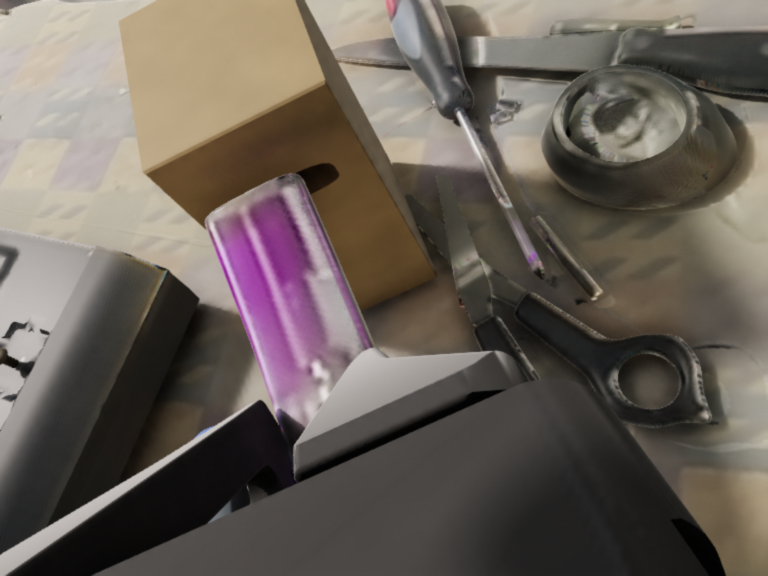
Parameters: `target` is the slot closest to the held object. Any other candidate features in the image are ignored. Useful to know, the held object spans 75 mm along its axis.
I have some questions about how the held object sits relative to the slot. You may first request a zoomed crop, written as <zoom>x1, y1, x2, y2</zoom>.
<zoom>70, 0, 500, 430</zoom>
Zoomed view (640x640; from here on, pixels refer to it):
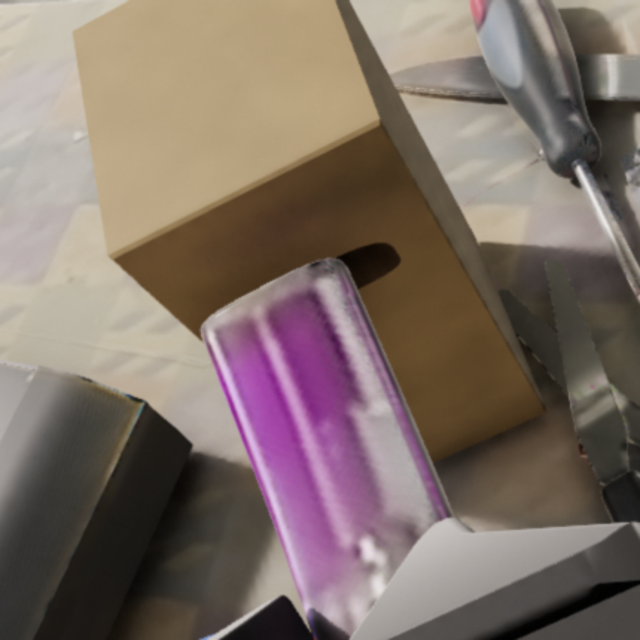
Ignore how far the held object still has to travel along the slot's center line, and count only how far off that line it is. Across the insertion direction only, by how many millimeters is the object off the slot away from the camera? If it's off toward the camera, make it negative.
-13 mm
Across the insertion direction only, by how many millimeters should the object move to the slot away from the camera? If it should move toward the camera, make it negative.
+13 mm
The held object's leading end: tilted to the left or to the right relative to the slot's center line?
Left
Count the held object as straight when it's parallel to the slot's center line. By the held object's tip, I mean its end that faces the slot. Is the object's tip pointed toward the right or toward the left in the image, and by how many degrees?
Toward the left, 5°
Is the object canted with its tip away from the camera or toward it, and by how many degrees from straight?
Tip toward the camera, 13°
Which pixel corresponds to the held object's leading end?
[270, 294]
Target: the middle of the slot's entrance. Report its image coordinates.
[327, 283]
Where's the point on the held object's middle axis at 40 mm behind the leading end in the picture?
[366, 549]
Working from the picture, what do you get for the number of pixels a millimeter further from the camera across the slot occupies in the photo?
4.1
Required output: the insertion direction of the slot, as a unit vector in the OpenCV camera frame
[-0.29, -0.81, 0.51]
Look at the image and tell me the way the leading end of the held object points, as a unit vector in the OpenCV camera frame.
[-0.38, -0.88, 0.29]
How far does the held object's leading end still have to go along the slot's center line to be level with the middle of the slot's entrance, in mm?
10 mm
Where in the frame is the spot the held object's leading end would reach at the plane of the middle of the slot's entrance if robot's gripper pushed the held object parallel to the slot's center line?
[256, 241]
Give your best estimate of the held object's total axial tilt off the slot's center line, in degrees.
14°
